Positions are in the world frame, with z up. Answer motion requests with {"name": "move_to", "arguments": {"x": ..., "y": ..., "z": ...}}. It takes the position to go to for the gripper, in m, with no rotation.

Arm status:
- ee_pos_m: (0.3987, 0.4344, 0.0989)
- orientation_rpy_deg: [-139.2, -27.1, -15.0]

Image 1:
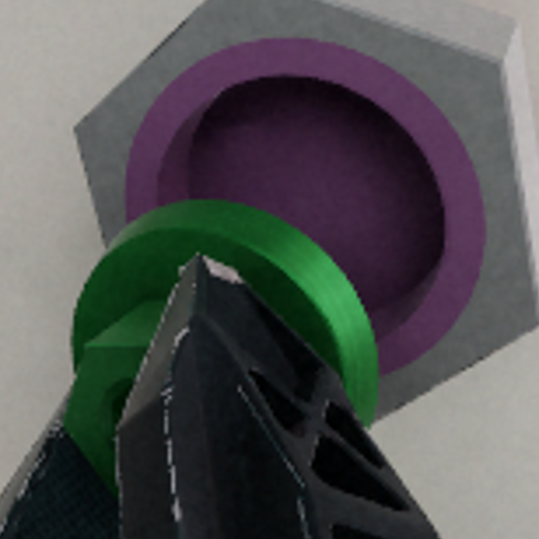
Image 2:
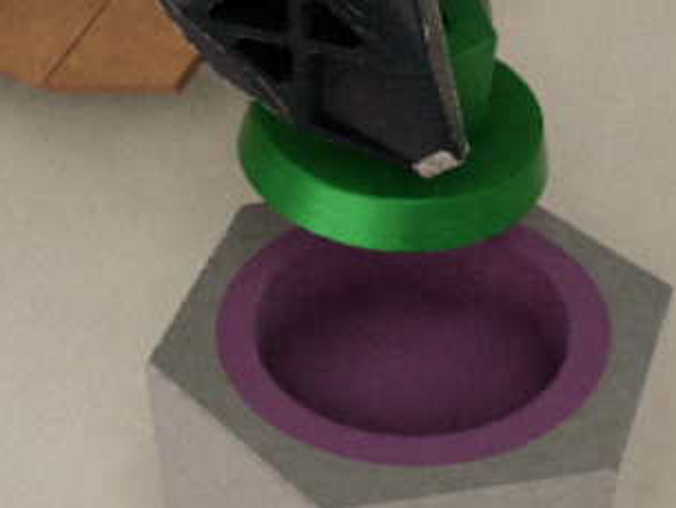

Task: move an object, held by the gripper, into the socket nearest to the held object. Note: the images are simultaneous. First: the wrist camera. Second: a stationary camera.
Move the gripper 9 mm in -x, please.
{"name": "move_to", "arguments": {"x": 0.3897, "y": 0.4344, "z": 0.0989}}
